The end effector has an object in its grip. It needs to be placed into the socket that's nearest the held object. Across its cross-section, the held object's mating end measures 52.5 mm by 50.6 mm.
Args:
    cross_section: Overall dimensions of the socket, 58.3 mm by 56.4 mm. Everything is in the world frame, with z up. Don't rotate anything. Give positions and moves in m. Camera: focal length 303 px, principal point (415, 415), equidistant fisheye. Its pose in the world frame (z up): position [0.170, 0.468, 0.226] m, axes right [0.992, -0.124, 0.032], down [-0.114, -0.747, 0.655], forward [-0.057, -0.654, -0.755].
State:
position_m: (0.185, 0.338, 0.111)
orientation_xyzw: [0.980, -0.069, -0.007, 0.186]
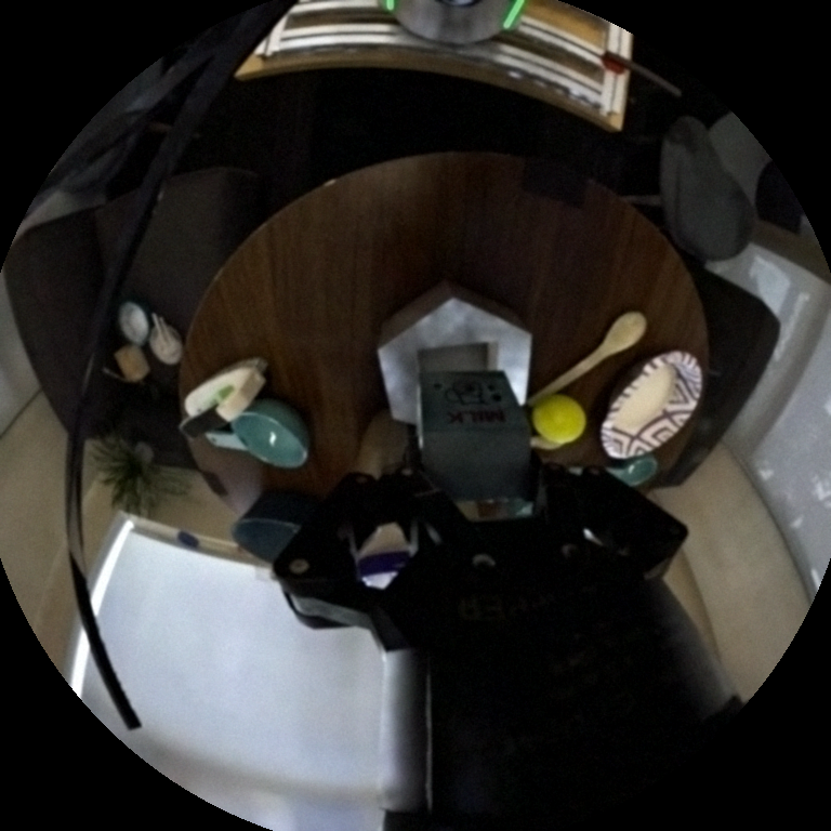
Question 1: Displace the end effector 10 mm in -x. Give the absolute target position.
(0.175, 0.338, 0.111)
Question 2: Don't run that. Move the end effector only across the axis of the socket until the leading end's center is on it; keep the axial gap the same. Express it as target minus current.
(0.005, -0.004, 0.000)
